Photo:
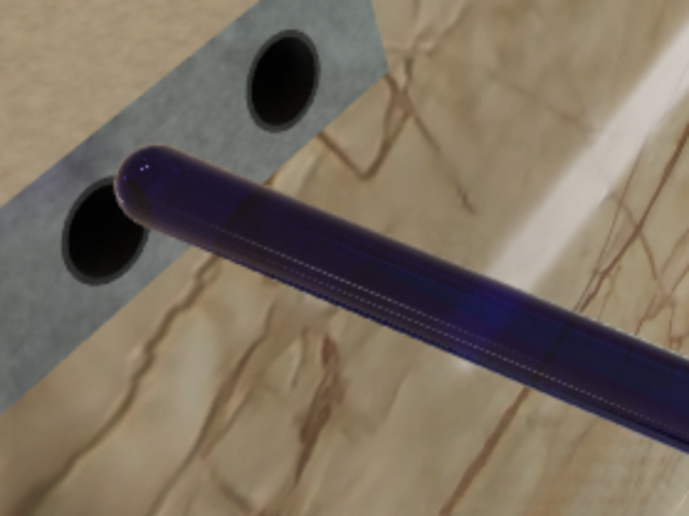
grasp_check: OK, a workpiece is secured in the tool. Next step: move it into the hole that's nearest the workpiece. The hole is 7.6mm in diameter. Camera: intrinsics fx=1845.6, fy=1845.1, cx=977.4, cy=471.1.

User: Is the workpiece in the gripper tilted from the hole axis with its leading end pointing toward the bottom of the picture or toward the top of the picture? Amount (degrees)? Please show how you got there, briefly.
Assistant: Leading end at [128, 173]
30 mm back along its center line: [457, 309]
If it were straight, that would be at [457, 301]
The difference has a component of 7.5 px toward the bottom of the picture
At about 14.02 px/mm, that's 7.5 / 14.02 = 0.5 mm
Its rear end leans asin(0.5 / 30) = 1° that way, so its leading end points toward the top of the picture
Final answer: up, 1 deg
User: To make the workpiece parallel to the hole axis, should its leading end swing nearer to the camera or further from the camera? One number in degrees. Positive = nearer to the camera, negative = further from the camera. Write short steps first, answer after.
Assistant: Leading end at [128, 173]
30 mm back along its center line: [457, 309]
If it were straight, that would be at [457, 301]
The difference has a component of 2.6 px further from the camera
At about 7.64 px/mm, that's 2.6 / 7.64 = 0.3 mm
Its rear end leans asin(0.3 / 30) = 1° that way, so its leading end points nearer to the camera
Final answer: -1
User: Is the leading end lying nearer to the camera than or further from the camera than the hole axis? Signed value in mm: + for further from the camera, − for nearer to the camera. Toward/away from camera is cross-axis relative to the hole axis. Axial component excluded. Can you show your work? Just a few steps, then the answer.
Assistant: Leading end at [128, 173], hole at [107, 231]
Gap along the axis ≈ 2.3 mm
Pushed straight in, it lands at [105, 164]
Its miss has a component of 27.4 px nearer to the camera
Scale that way ≈ 9.63 px/mm
Offset = 27.4 / 9.63 = 2.8 mm
Final answer: -2.8
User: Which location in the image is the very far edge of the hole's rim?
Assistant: [140, 243]
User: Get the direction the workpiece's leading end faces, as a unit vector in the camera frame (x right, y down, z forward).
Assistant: [-0.90, -0.36, 0.25]
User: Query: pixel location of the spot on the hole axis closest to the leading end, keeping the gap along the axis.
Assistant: [130, 240]
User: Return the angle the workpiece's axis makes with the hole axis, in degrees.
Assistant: 1 deg
